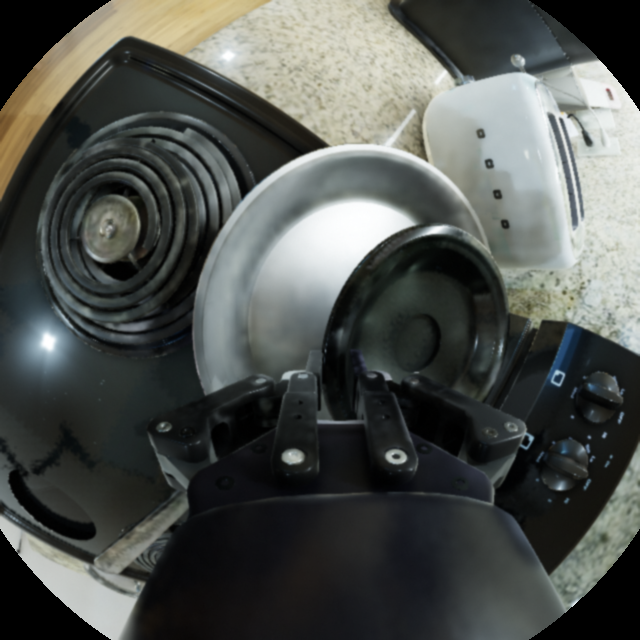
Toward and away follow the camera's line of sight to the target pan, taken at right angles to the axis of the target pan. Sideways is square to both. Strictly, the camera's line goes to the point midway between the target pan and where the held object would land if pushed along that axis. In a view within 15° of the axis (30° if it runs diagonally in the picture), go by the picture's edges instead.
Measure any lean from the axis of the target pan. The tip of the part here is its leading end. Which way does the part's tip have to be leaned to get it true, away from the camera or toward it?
Toward
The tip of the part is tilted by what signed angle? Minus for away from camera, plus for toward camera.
-6°
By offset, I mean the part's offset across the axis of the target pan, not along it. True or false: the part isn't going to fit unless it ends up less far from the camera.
True
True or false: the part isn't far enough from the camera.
False
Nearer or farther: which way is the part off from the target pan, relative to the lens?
Farther
